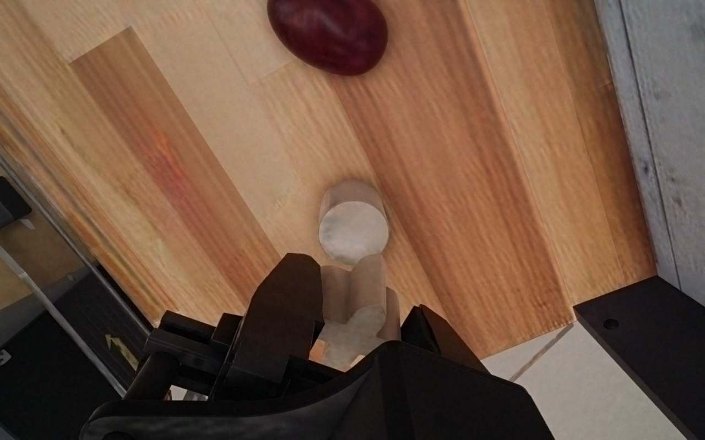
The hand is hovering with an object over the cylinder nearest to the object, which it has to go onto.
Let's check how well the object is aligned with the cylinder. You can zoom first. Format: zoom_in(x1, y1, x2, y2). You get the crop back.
zoom_in(250, 150, 460, 360)
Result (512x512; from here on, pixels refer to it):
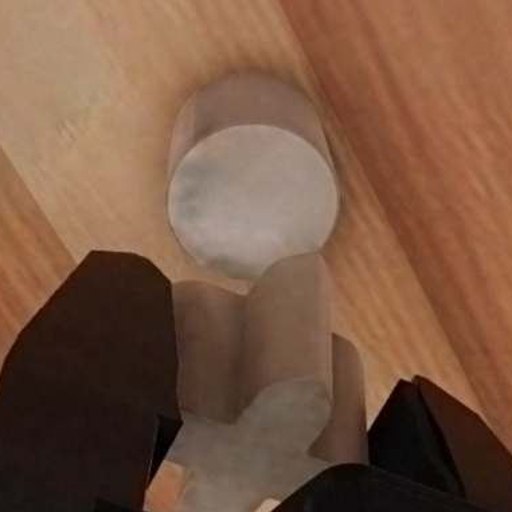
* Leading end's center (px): (260, 330)
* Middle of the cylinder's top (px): (252, 204)
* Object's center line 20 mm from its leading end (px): (252, 435)
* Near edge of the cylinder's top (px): (246, 121)
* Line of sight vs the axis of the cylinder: 24°
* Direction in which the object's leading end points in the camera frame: [0.06, -0.53, 0.84]
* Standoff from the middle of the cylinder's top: 0.0231 m
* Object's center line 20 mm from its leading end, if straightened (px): (267, 413)
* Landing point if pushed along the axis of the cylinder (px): (255, 259)
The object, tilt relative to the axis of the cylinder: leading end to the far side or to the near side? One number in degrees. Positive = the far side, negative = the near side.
-10
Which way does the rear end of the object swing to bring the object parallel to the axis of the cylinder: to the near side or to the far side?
Near side
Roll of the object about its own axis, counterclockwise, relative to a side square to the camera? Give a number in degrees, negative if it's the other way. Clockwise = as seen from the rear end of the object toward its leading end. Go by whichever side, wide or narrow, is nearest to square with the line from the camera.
+22
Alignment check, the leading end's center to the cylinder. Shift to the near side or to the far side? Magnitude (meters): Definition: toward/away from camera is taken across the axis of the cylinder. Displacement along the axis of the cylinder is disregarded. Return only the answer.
Near side, 0.0099 m
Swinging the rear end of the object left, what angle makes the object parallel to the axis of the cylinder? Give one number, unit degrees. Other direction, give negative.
-6
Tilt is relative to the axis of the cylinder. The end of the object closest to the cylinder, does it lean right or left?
It leans right.
